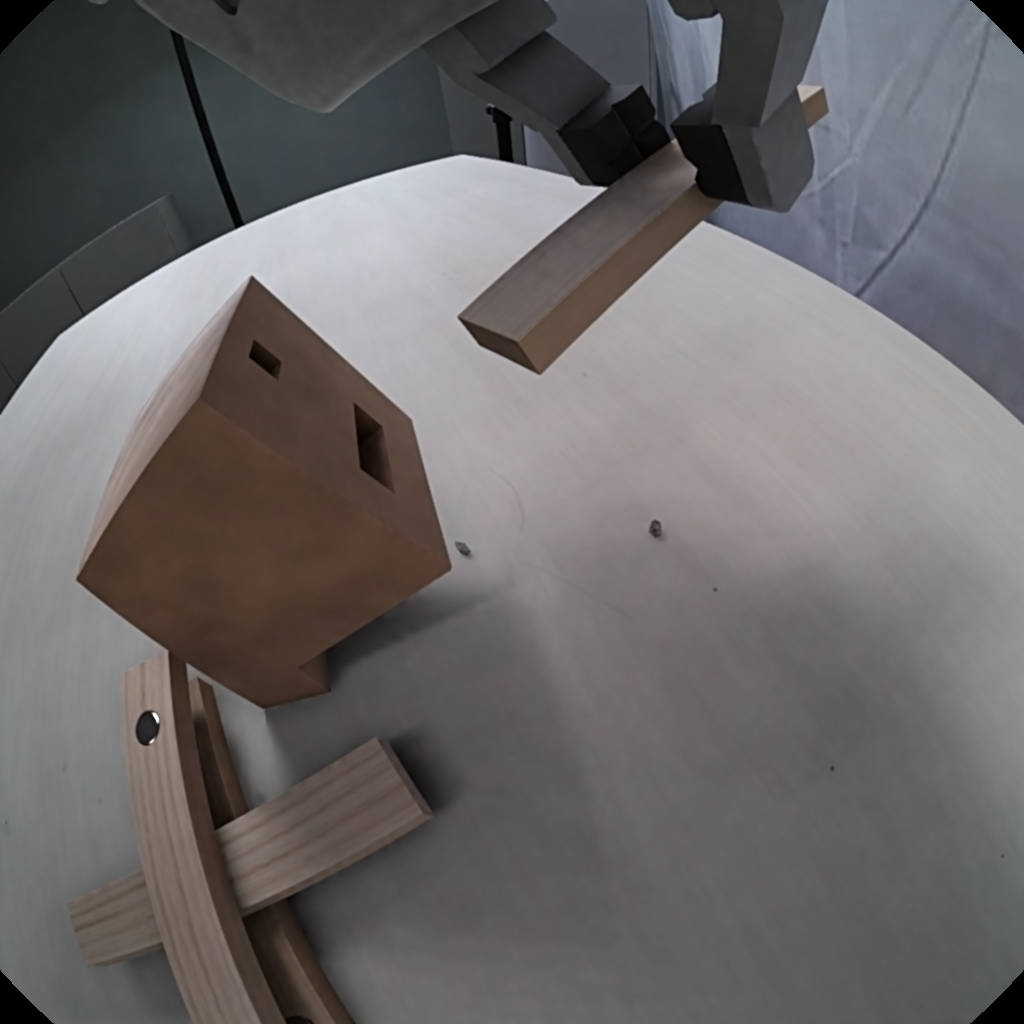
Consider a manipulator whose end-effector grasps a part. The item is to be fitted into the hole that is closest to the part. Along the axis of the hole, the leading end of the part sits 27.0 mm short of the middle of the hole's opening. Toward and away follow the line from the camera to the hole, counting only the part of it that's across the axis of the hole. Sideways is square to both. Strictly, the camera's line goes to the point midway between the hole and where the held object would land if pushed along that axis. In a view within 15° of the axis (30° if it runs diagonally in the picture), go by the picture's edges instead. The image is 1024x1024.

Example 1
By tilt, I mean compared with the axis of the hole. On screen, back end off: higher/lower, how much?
Higher, 9°

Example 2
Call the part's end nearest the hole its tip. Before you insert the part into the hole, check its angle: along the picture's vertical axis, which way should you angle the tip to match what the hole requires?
Up

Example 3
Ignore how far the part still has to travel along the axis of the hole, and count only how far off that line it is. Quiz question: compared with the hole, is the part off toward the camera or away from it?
Toward it
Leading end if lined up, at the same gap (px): x=500, y=349
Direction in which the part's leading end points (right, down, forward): [-0.69, 0.73, -0.01]

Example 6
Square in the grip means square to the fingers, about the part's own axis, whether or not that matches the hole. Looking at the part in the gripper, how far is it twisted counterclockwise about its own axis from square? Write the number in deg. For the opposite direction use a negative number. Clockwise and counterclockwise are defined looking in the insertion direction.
-1
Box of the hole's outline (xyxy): [353, 401, 395, 494]
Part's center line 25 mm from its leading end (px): x=601, y=247
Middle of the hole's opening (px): x=372, y=445

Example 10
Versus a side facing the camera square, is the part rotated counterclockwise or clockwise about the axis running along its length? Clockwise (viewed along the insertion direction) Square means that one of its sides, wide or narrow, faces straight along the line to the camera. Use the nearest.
Counterclockwise

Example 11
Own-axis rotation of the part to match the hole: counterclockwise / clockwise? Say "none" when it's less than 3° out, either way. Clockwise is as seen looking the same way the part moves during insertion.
none
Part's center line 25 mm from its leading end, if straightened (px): x=630, y=255

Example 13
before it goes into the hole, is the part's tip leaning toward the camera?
yes
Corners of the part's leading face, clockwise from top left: x=455, y=316, x=516, y=341, x=540, y=376, x=479, y=346
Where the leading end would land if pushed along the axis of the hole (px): x=361, y=445
